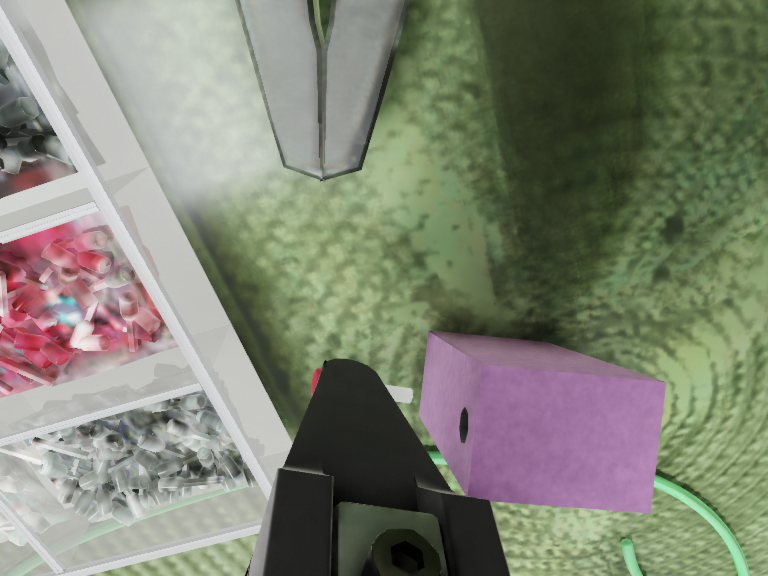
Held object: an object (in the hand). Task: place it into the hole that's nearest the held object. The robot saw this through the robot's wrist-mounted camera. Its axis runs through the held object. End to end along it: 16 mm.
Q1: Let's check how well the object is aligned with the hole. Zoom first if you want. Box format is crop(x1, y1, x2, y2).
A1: crop(260, 300, 500, 540)
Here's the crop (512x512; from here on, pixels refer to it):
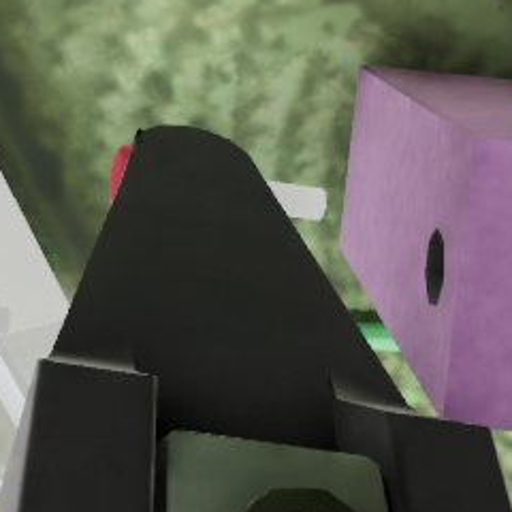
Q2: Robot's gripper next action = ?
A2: Swing the object's rear end 3 degrees toward the bottom of the picture and 12 degrees to the far side, pivoting on its leading end. Move the object 3.6 mm toward the bottom of the picture and 2.1 mm to the near side. Then slide it straight in.
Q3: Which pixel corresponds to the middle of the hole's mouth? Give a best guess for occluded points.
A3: (434, 267)
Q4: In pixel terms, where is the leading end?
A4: (322, 206)
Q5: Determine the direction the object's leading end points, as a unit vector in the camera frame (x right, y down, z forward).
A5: [0.94, 0.19, 0.28]
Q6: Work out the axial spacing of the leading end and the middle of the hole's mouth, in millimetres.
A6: 8.1 mm
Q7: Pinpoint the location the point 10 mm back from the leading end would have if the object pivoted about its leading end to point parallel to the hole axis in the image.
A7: (185, 193)
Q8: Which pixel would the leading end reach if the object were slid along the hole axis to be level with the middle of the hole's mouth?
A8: (430, 216)
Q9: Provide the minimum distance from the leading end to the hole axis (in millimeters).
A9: 4.2 mm
